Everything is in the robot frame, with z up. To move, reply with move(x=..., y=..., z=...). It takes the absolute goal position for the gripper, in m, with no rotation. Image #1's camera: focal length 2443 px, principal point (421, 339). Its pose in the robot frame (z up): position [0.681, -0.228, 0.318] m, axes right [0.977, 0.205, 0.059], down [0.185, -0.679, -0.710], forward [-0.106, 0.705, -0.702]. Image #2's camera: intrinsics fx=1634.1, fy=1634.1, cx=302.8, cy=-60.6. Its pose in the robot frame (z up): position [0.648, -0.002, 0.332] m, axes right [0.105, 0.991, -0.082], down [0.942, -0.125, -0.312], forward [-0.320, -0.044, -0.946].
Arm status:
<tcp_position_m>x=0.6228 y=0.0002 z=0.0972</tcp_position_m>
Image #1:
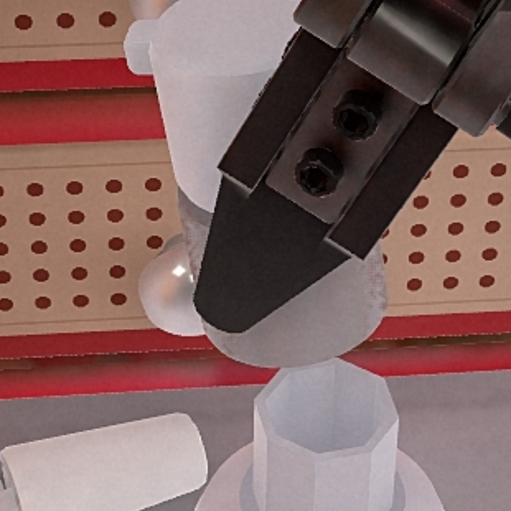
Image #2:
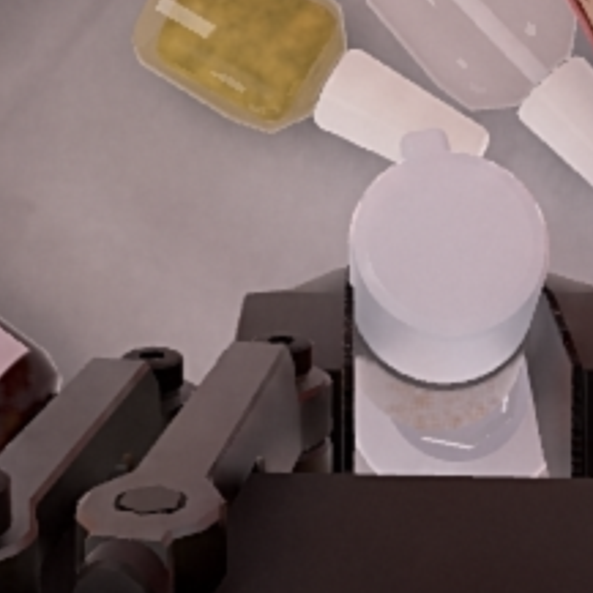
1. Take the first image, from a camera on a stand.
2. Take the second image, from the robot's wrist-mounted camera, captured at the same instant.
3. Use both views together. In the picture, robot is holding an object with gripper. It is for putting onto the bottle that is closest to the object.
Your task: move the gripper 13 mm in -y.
move(x=0.6228, y=-0.0128, z=0.0972)

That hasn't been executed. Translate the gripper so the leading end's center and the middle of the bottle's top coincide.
move(x=0.6269, y=0.0031, z=0.0769)
